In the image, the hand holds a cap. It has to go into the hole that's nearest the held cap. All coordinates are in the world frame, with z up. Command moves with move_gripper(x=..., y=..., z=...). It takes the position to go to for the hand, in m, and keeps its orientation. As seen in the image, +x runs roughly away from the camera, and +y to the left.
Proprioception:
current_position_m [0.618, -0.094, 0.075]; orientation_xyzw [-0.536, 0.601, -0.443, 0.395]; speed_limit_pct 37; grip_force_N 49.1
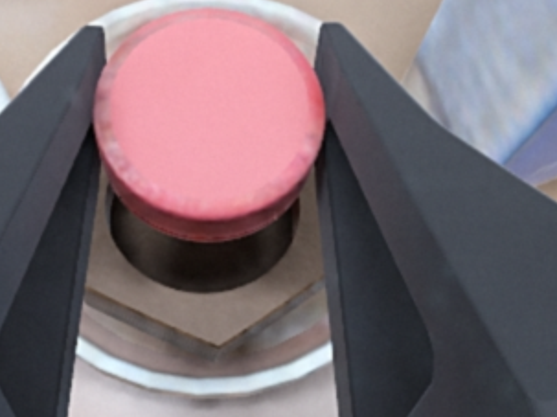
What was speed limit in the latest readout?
37%
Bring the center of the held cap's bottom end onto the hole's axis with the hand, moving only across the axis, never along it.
move_gripper(x=0.616, y=-0.094, z=0.075)
